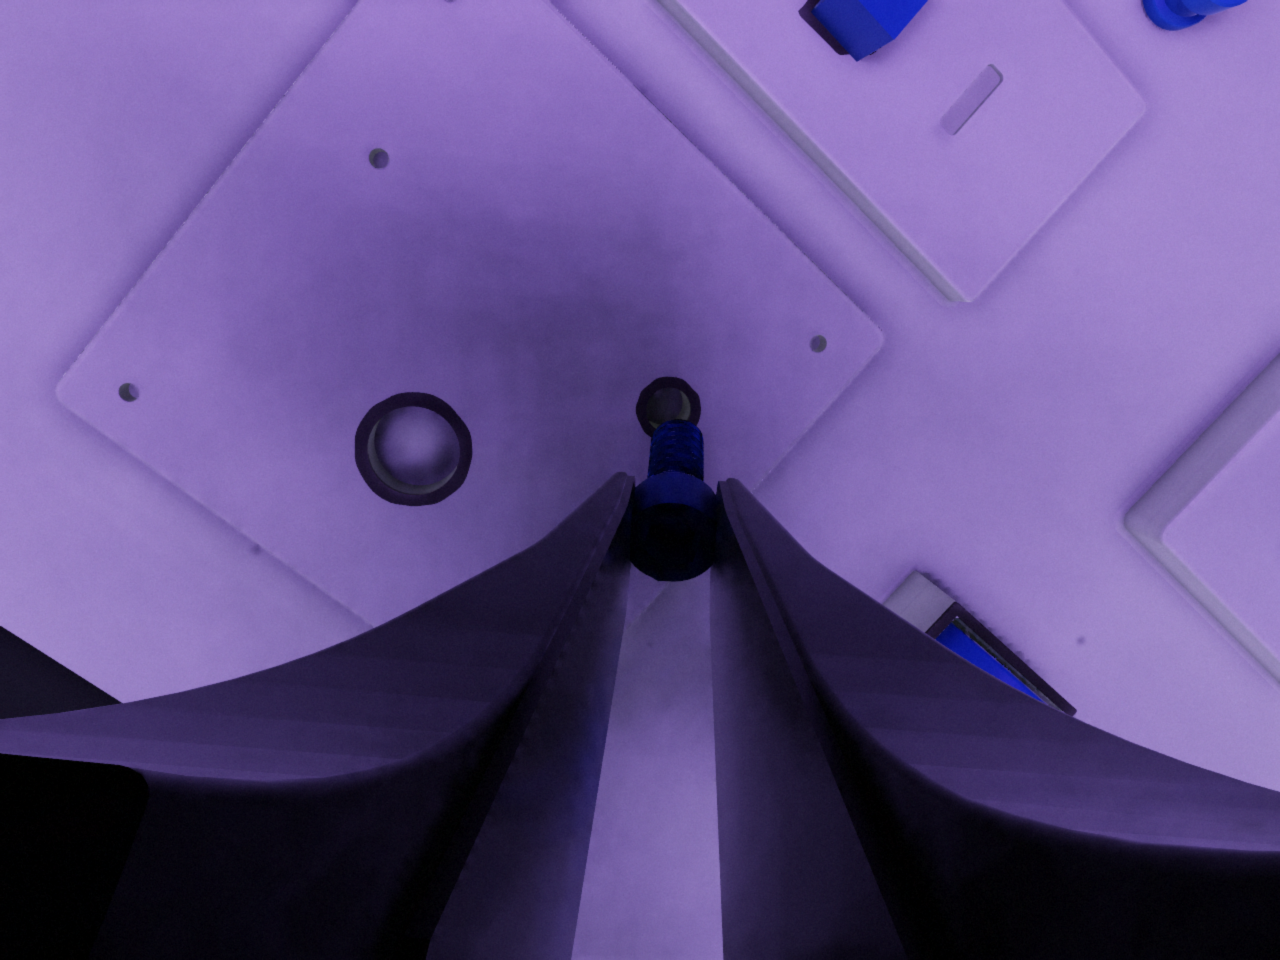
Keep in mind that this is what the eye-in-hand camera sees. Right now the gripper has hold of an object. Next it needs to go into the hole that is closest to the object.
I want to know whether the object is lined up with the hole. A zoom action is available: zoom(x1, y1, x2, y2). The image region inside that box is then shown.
zoom(550, 340, 790, 580)
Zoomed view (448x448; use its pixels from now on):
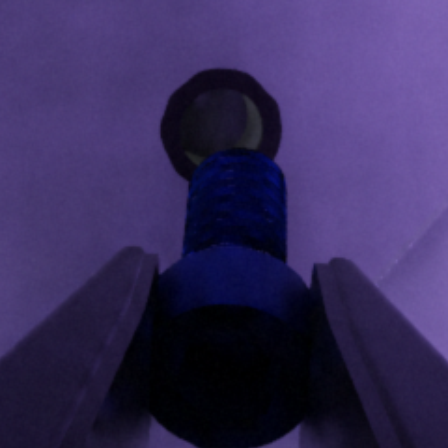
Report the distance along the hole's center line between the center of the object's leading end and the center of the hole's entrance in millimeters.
Hard to tell when looking along the axis: probably 21 to 39 mm. A look from the side would help.
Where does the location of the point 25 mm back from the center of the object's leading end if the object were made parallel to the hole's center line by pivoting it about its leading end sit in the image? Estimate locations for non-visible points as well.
(296, 254)
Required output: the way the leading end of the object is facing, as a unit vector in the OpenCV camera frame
[0.06, -0.52, 0.85]
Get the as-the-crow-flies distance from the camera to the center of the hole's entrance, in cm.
17.1 cm
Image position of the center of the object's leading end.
(237, 187)
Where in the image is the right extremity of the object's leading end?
(287, 190)
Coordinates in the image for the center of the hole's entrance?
(221, 131)
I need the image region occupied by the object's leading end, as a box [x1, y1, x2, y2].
[189, 144, 286, 229]
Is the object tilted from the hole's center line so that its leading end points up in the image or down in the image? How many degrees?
up, 18°
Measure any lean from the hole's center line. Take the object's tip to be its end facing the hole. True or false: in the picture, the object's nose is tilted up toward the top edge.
True
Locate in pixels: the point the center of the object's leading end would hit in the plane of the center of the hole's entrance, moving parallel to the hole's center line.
(187, 130)
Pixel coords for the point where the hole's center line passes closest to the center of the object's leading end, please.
(279, 188)
